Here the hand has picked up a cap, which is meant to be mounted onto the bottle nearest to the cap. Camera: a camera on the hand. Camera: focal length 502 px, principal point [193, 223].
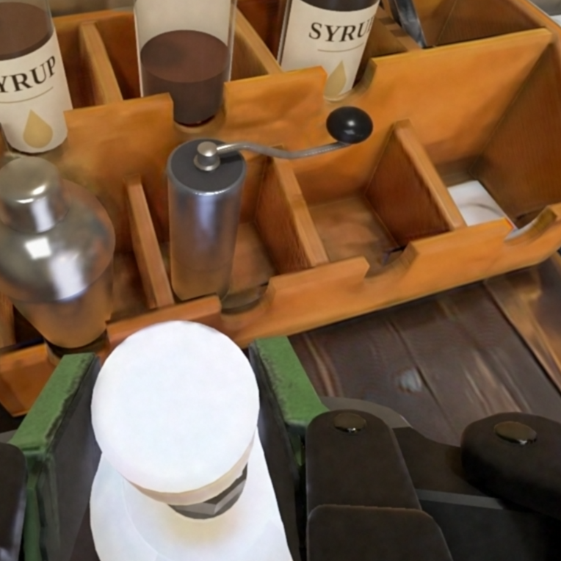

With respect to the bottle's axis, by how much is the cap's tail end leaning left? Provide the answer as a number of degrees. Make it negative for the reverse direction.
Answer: +5
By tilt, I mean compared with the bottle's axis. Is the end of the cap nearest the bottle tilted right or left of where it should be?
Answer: right
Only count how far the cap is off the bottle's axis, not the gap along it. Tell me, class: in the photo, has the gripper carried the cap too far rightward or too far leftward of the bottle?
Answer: It has carried it too far leftward.
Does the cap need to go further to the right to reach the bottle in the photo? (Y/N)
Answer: Y
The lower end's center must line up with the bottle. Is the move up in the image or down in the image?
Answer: up
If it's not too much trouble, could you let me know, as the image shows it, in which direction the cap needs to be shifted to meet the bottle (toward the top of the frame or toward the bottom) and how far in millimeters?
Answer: Toward the top of the frame, 1.6 mm
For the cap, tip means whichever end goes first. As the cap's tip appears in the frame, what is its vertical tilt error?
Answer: Tip tilted up
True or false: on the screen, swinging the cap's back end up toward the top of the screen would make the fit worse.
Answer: False
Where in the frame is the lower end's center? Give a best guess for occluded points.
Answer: [182, 422]
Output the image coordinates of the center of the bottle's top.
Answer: [201, 450]
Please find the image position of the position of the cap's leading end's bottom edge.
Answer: [181, 505]
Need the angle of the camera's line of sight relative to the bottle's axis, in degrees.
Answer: 14°
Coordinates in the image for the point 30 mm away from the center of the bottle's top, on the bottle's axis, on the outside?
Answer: [205, 416]
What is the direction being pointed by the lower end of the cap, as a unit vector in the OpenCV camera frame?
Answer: [0.06, 0.58, 0.81]
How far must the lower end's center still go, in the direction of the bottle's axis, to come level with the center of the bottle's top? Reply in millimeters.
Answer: Hard to tell when looking along the axis: probably 26 to 43 mm. A side view would help.
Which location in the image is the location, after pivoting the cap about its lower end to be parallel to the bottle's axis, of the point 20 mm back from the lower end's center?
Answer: [182, 391]
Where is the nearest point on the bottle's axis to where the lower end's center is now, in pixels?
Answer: [205, 415]
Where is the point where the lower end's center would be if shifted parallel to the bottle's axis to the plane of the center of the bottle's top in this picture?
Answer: [182, 456]
